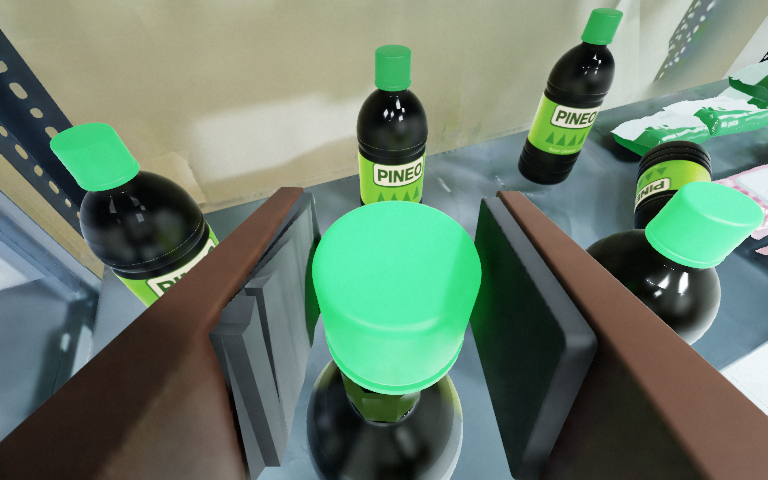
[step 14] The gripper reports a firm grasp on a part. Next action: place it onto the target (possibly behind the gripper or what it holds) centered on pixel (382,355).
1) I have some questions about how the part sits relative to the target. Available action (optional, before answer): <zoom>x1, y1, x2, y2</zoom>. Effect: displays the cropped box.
<zoom>220, 140, 560, 480</zoom>
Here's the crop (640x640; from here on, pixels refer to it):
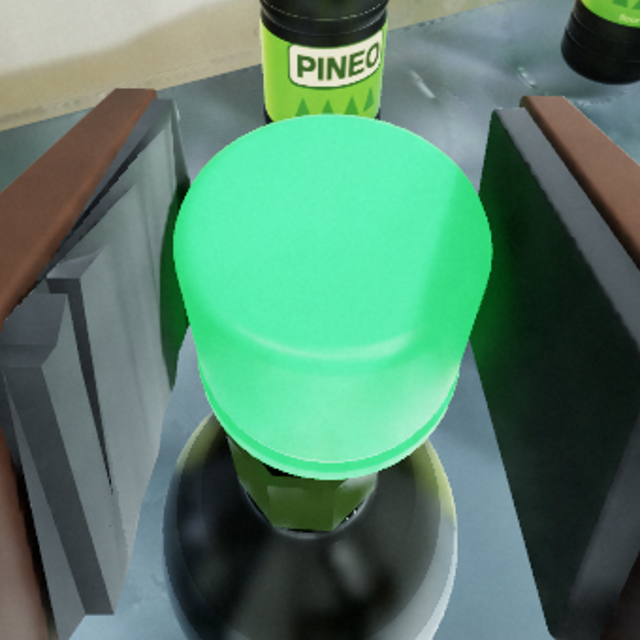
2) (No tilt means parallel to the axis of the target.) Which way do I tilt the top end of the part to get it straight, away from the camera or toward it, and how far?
Away from the camera, 2 degrees
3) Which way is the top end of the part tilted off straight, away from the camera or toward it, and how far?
Toward the camera, 2 degrees
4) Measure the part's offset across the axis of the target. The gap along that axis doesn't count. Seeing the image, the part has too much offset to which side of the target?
The right
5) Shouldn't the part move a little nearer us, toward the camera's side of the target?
No
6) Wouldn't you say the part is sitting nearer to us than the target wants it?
Yes
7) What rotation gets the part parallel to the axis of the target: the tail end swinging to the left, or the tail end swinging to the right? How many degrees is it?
0°
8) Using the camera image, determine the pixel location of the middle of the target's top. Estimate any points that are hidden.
(306, 406)
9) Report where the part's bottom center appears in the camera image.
(327, 345)
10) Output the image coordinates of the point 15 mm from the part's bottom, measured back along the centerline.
(330, 277)
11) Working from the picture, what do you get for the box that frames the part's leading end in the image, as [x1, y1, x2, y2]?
[200, 242, 456, 480]
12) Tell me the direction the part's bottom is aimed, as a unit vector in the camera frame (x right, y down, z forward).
[0.01, 0.65, 0.76]
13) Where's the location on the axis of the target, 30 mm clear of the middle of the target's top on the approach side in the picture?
(304, 298)
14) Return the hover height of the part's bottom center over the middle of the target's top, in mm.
24.7
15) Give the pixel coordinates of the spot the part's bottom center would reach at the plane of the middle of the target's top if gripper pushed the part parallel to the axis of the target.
(325, 427)
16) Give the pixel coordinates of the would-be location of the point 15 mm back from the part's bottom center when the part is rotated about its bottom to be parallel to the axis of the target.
(330, 273)
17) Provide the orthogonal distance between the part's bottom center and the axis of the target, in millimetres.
4.2
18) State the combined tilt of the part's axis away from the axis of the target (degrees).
2
